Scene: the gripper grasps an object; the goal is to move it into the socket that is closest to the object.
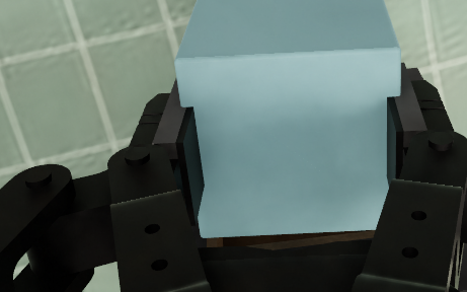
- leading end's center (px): (298, 177)
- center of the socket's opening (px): (297, 179)
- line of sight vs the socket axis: 50°
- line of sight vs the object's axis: 55°
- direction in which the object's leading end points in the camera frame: [0.05, 0.89, 0.46]
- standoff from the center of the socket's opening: 13.7 mm
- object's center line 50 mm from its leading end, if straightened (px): (291, 23)
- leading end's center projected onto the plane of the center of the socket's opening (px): (300, 213)

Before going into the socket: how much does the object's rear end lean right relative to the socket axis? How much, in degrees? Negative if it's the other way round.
-1

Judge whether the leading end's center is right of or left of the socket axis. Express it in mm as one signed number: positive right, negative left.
0.5

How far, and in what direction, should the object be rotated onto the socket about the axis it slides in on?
7 degrees counterclockwise

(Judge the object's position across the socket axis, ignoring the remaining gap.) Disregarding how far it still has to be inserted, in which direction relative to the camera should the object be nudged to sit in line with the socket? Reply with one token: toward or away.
away

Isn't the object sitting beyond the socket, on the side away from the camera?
No
